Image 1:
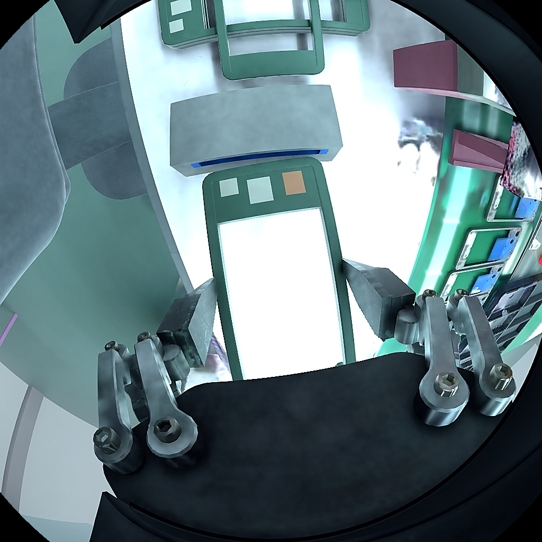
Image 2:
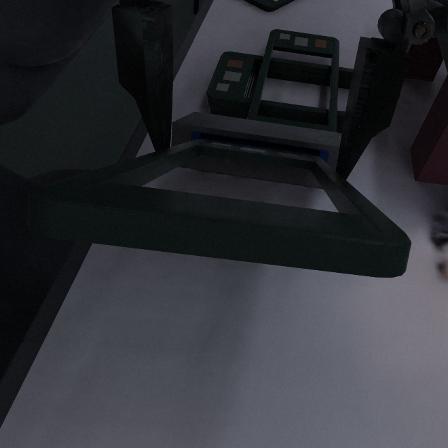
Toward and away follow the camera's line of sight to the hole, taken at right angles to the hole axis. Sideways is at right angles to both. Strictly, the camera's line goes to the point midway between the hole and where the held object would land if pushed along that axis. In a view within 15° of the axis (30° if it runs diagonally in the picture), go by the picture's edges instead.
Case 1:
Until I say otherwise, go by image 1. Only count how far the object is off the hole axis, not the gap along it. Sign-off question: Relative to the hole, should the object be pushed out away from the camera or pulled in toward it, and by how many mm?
In toward the camera, 2.0 mm
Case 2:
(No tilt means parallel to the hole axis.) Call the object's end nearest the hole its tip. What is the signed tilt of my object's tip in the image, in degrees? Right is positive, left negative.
-4°
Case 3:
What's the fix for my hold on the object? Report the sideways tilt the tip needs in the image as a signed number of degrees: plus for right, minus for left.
4°
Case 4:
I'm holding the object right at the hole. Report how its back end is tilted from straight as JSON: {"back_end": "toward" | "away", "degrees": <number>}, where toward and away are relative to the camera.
{"back_end": "toward", "degrees": 9}
